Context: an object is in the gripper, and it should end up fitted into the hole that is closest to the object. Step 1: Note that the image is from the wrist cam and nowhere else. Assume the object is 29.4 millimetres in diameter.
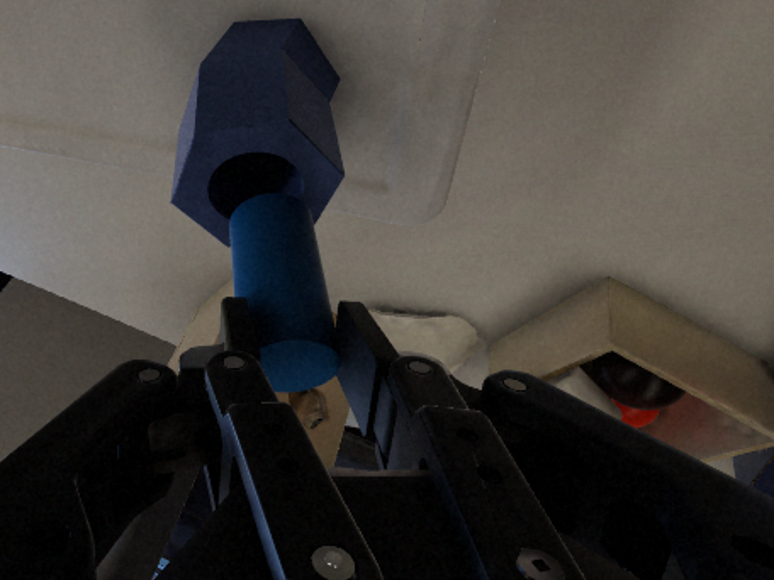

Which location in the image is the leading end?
[270, 222]

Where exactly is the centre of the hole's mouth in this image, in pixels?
[255, 190]

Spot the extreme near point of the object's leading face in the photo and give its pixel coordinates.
[269, 192]

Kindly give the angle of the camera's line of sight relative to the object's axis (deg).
46 deg

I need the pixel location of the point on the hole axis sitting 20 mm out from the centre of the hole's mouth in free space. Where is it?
[256, 229]

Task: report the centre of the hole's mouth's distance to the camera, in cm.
20.7 cm

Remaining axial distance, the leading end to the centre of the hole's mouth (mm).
9 mm

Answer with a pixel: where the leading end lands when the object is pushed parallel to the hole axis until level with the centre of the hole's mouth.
[269, 206]

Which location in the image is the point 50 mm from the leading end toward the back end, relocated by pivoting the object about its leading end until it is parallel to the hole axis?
[277, 339]

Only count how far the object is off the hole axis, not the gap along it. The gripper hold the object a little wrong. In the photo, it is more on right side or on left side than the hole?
Right side

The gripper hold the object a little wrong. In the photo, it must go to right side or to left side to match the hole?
Left side

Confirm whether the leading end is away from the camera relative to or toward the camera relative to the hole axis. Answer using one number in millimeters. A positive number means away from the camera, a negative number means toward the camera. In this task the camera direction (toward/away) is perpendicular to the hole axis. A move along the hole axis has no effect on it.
8

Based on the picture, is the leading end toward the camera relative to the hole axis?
no

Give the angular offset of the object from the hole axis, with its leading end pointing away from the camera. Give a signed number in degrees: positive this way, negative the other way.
-2

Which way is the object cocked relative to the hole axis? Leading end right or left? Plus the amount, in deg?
left, 3 deg

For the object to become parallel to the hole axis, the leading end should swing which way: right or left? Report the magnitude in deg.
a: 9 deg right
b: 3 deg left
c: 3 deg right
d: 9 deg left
c
